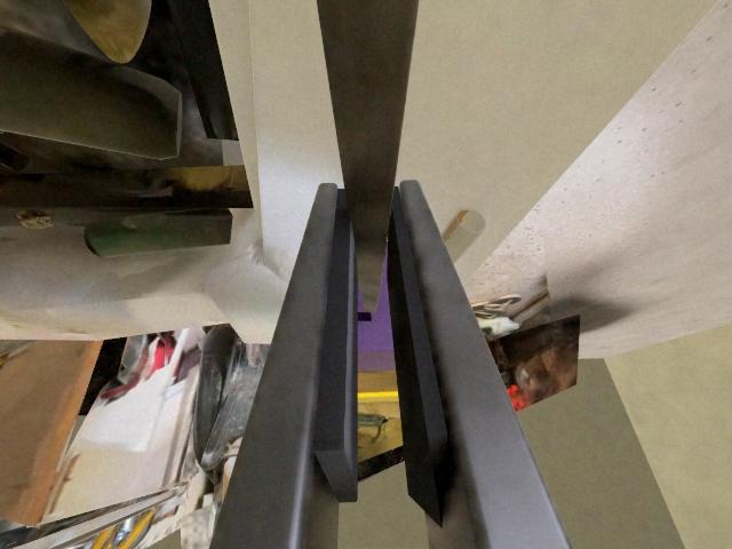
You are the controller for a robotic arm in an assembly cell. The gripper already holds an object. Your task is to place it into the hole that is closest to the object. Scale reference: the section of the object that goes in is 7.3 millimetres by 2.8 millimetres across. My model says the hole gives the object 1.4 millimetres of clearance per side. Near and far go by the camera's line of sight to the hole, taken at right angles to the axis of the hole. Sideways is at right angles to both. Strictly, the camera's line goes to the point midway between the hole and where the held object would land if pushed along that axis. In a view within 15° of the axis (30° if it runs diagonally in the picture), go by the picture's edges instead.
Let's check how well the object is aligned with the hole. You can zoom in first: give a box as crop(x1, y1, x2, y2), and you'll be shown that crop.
crop(300, 240, 420, 360)
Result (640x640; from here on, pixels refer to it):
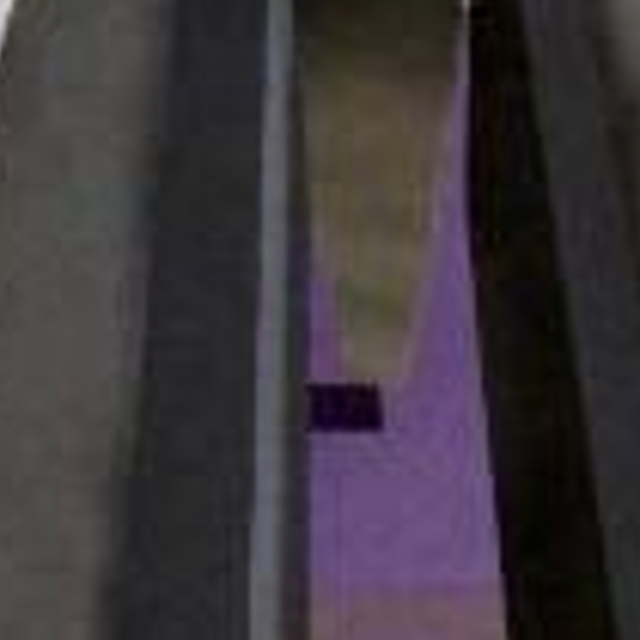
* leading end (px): (376,373)
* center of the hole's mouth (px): (337,407)
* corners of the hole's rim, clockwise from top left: (290,383), (380,384), (383,432), (292,431)
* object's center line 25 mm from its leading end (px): (377,326)
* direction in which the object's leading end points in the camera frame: [0.01, 0.28, 0.96]
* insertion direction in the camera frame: [-0.20, 0.48, 0.86]
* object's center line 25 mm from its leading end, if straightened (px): (435,268)
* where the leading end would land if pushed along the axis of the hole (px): (355,410)
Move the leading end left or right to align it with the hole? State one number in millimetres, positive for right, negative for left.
-1.9
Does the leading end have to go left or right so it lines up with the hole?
left
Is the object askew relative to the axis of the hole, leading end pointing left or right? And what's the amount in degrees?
right, 5 deg
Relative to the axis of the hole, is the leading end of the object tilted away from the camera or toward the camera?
away
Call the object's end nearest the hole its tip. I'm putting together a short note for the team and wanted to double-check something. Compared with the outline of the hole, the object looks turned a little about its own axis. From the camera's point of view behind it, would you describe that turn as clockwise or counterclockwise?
Clockwise
